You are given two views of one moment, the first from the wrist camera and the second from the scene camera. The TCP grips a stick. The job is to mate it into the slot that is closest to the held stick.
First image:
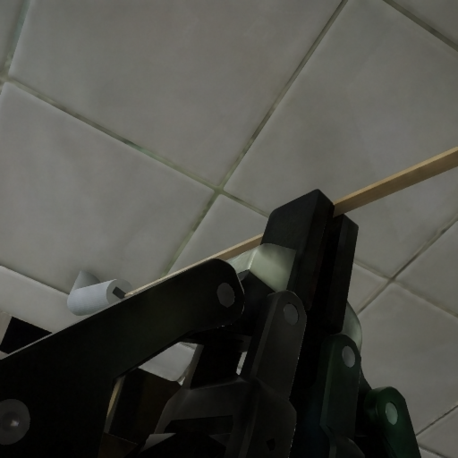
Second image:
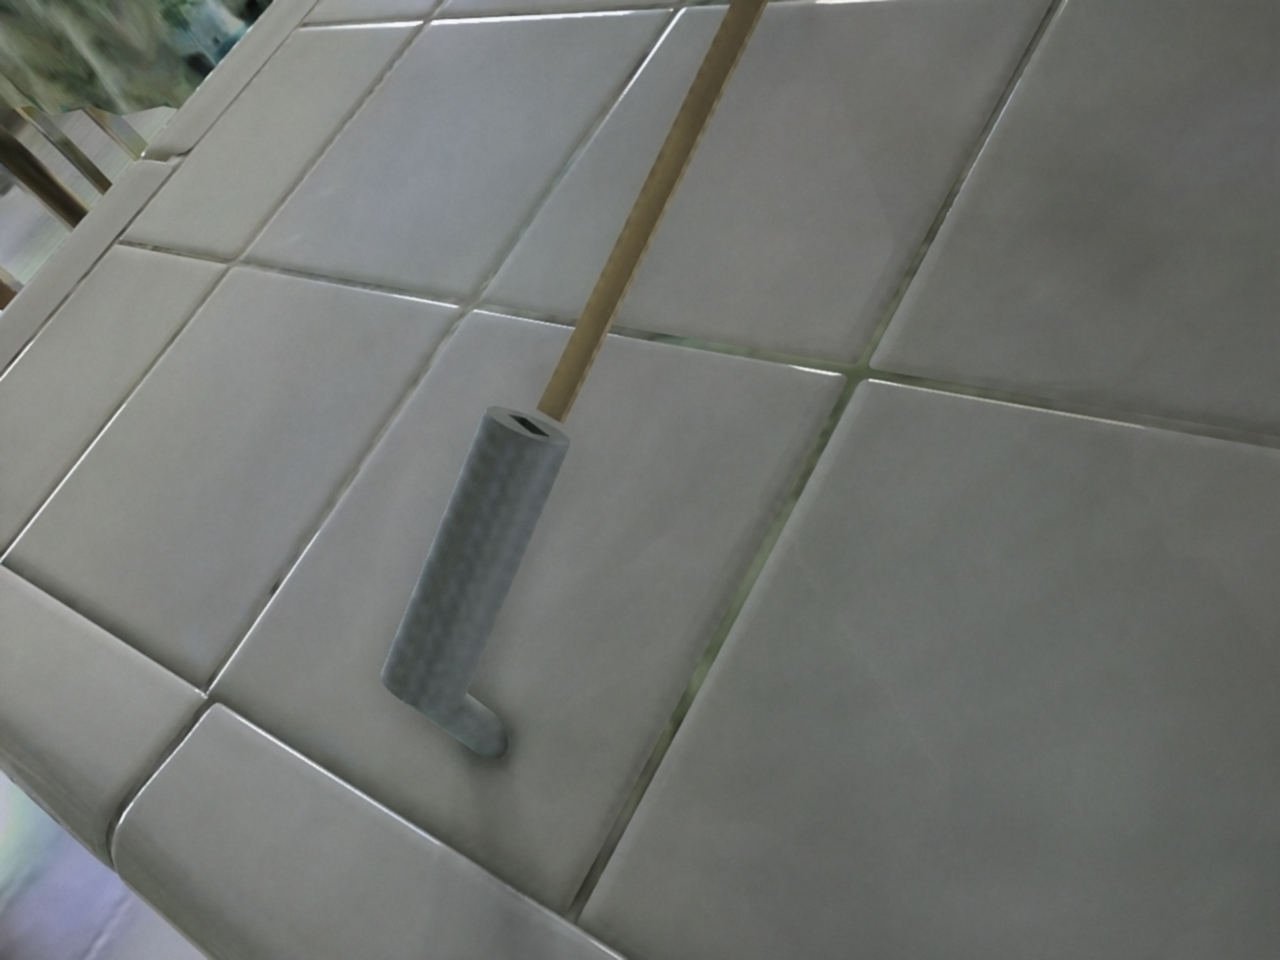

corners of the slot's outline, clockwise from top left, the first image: (116, 286), (128, 295), (124, 302), (111, 292)
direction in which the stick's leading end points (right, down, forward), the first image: [-0.62, 0.30, 0.72]

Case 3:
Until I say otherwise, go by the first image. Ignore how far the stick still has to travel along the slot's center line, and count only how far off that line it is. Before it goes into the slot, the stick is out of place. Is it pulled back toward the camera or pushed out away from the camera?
Pushed out

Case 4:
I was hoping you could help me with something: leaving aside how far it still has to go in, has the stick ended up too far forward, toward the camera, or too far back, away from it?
back

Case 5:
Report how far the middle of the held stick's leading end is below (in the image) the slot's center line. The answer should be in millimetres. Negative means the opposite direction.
2.4

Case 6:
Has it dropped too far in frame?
Yes

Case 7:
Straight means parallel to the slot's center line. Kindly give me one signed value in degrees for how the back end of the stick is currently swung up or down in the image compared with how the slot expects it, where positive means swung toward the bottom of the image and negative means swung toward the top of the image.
-7°

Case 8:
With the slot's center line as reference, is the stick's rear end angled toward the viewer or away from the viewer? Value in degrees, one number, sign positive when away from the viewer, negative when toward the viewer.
3

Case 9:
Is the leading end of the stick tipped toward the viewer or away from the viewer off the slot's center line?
toward
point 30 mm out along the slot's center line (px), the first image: (151, 288)
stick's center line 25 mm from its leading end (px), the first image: (156, 285)
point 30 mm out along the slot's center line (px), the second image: (598, 252)
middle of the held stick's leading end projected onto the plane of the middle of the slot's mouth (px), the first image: (126, 298)
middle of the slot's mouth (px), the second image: (528, 425)

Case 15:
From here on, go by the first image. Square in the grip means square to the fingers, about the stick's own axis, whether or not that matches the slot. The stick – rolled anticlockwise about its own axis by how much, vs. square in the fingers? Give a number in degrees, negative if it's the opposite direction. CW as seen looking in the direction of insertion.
11

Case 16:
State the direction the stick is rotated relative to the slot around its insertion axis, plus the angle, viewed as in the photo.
counterclockwise, 14°
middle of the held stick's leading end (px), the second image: (549, 416)
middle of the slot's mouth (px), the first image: (120, 294)
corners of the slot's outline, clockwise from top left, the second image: (506, 413), (525, 417), (550, 437), (532, 433)
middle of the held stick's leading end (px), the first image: (129, 297)
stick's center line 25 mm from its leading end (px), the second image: (618, 274)
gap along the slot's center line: 3.3 mm
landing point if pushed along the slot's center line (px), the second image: (542, 434)
